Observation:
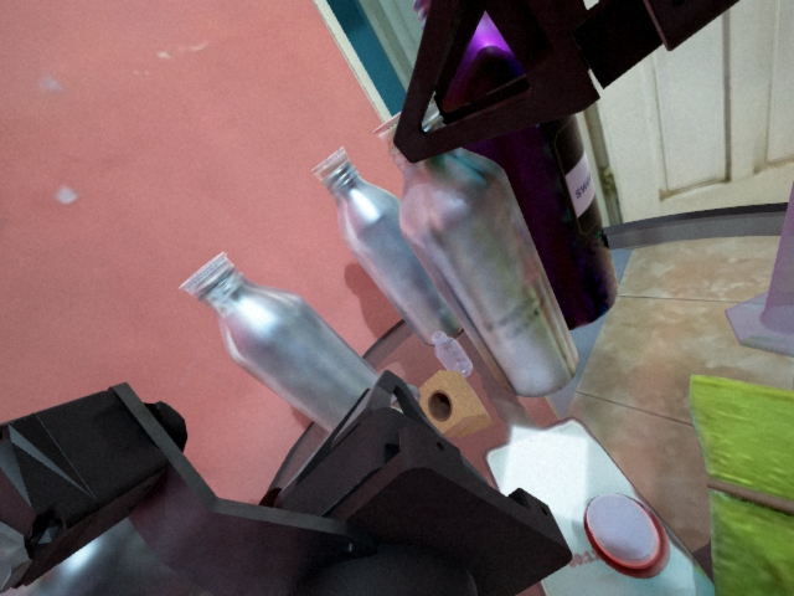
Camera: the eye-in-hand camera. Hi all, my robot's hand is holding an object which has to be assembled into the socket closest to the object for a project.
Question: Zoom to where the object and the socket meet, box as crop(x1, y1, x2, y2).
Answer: crop(380, 320, 510, 450)
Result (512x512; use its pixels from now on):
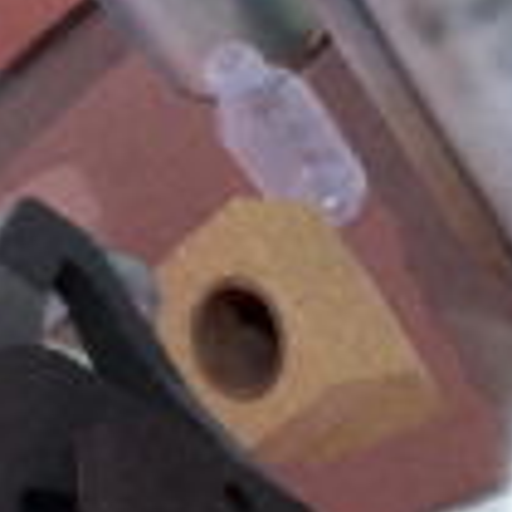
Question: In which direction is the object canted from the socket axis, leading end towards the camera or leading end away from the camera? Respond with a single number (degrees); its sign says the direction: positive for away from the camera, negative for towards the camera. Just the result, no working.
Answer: 5.5
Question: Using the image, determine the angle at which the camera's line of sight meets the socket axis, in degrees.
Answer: 36.4°
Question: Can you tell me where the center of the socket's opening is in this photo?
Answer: [236, 338]
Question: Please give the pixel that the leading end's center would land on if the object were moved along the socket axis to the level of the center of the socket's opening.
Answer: [242, 300]
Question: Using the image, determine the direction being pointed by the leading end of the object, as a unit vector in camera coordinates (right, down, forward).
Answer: [0.62, 0.43, 0.65]
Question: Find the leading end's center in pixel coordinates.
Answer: [120, 309]
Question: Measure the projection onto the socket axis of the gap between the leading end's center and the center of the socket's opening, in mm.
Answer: 35.4 mm
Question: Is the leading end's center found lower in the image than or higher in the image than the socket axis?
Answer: higher
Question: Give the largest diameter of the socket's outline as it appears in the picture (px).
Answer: 106 px
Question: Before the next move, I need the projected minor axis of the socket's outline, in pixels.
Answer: 79 px
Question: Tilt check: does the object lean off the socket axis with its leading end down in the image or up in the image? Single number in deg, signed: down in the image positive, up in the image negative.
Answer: 13.7
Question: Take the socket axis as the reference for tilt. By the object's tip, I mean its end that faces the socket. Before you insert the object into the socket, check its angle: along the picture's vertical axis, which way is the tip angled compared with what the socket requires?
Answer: Down
